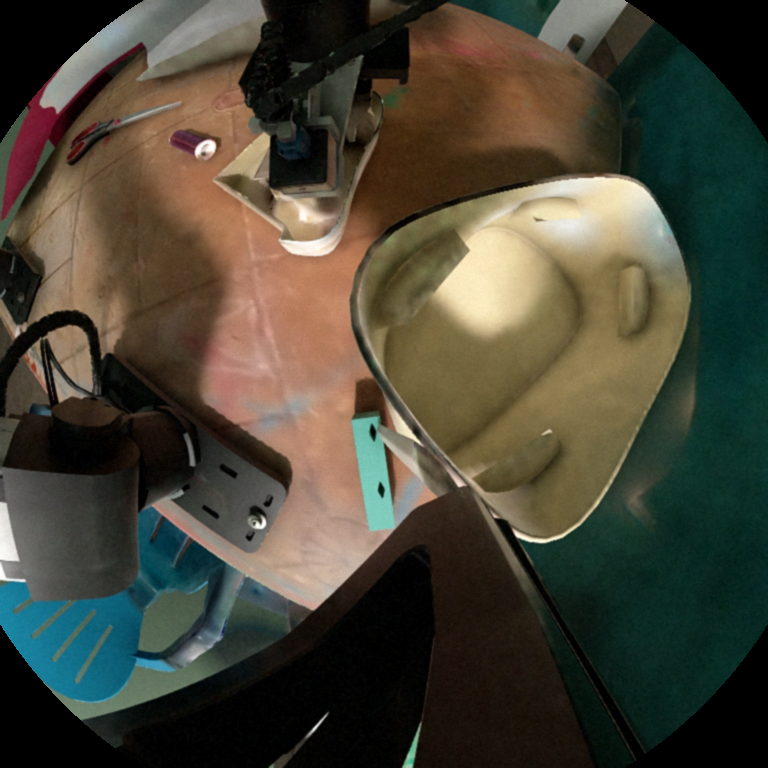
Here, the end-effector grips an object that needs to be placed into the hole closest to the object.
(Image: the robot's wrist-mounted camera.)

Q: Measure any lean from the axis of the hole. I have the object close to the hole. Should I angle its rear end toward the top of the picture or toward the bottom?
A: Bottom
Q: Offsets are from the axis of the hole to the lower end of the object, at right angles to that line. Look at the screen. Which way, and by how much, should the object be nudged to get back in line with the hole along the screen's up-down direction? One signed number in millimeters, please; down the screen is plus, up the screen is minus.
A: +1.9 mm
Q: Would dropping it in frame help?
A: Yes
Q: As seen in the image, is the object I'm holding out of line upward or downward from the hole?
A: upward
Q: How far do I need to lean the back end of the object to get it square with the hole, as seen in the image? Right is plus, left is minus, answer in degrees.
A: -5°
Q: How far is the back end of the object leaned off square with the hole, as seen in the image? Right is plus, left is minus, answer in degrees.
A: 5°
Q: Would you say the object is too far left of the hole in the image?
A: No
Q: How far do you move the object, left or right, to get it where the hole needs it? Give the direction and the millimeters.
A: 3.5 mm left
